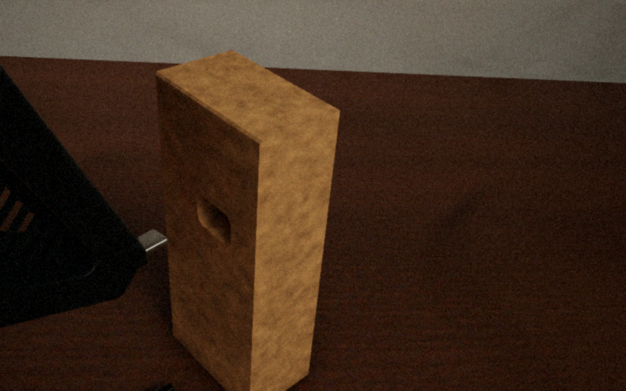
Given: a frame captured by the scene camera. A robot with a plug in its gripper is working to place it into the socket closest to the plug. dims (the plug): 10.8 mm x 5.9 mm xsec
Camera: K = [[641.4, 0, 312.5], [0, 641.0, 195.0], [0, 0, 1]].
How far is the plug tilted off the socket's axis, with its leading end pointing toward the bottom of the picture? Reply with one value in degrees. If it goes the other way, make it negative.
-4
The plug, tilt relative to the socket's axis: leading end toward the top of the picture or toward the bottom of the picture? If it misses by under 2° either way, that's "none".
Up
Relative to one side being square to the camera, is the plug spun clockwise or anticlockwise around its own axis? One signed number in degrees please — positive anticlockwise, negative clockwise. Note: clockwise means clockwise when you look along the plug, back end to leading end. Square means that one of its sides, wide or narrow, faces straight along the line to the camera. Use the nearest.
-30
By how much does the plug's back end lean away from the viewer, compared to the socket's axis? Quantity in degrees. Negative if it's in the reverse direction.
4
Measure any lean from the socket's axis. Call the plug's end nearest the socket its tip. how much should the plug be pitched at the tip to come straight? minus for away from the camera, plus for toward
-4°
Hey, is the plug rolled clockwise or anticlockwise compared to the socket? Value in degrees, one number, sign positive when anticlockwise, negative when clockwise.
15
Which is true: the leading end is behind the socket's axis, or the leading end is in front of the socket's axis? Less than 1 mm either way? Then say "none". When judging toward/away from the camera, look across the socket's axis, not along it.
In front
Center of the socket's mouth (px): (213, 220)
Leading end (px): (161, 235)
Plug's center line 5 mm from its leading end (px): (144, 244)
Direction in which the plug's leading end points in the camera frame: [0.73, -0.43, 0.53]
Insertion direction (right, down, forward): [0.72, -0.36, 0.59]
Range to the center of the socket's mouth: 18.7 cm
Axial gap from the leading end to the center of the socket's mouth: 17.6 mm
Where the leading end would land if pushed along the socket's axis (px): (214, 211)
